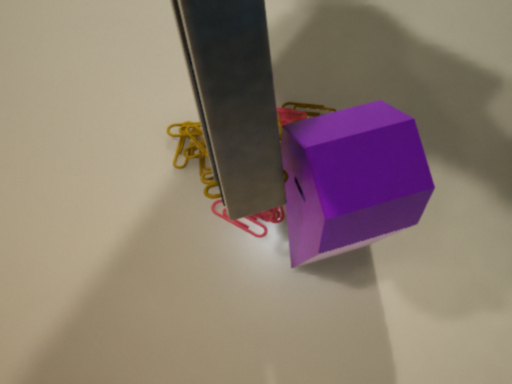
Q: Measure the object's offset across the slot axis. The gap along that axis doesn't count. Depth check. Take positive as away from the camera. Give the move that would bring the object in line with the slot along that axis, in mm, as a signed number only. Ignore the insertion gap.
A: -2.7
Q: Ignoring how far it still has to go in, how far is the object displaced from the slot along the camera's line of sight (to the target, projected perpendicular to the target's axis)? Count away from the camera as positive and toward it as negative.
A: +2.7 mm
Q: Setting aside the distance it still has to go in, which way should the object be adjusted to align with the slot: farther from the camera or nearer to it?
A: Nearer
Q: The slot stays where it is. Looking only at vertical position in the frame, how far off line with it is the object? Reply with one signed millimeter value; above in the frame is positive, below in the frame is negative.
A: +6.2 mm
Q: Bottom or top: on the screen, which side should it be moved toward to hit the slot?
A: bottom
